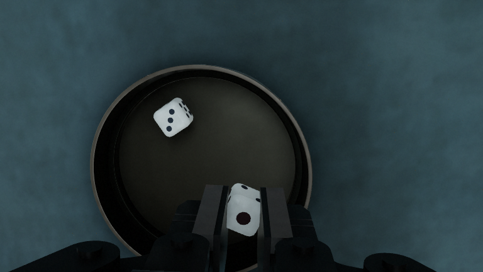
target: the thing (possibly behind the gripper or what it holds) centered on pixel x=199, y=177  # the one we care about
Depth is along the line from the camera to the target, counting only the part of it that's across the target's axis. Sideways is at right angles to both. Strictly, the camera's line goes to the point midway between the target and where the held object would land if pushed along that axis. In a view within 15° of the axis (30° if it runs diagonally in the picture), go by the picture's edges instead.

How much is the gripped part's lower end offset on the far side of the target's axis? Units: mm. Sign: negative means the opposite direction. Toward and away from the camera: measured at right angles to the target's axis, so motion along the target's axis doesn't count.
-11.5

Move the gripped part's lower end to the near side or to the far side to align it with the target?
far side

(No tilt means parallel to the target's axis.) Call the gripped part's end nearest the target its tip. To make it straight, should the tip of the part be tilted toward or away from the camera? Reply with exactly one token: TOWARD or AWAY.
AWAY

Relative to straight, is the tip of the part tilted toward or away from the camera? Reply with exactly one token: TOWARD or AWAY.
TOWARD

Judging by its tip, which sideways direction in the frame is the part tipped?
Left

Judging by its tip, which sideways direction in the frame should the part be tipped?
Right

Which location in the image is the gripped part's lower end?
(244, 200)

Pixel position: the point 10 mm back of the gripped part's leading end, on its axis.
(243, 216)

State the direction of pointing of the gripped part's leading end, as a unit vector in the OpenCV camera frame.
[0.02, -0.34, 0.94]

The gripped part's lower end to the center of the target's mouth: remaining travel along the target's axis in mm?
34.3 mm

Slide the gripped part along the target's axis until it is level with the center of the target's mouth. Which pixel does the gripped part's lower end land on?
(252, 166)
